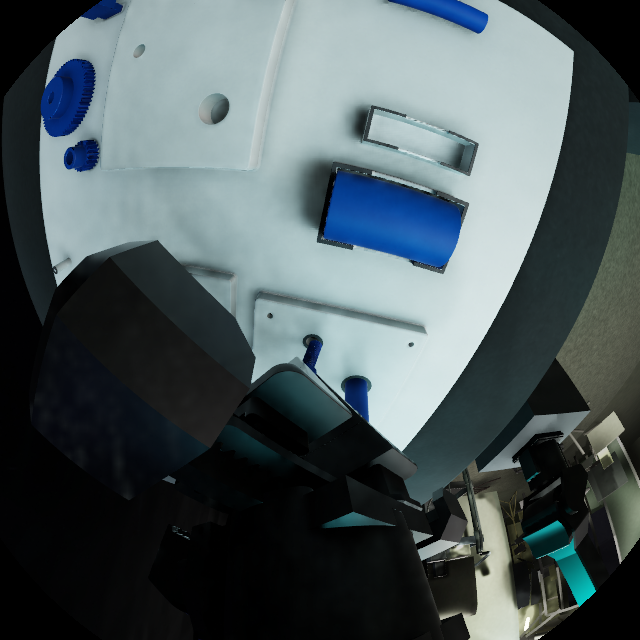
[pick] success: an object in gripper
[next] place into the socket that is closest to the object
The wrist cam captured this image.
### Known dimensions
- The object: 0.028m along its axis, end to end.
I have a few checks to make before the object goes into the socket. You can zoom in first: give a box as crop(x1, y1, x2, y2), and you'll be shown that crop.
crop(270, 290, 370, 390)
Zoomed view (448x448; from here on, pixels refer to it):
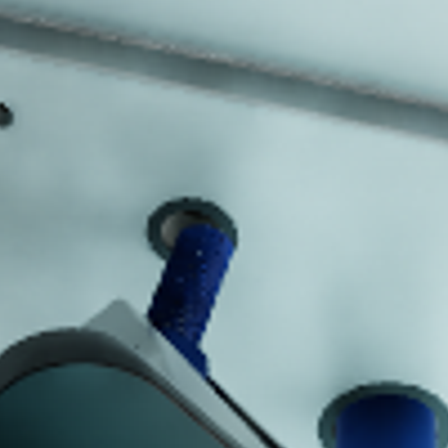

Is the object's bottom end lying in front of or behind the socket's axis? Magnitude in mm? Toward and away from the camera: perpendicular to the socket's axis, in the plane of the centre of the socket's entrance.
In front, 1.1 mm

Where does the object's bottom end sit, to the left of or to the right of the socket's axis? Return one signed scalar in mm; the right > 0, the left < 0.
+2.1

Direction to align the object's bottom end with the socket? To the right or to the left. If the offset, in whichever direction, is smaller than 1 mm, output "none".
Left

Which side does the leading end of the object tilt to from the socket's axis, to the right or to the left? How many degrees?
Right, 9°

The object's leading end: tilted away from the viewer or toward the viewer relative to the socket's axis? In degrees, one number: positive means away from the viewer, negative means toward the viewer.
-10
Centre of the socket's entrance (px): [191, 235]
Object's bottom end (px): [205, 244]
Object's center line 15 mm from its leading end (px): [174, 325]
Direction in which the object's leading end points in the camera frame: [0.26, -0.65, 0.72]
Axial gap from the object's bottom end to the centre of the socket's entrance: 2.8 mm
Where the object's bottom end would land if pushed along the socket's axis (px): [207, 231]
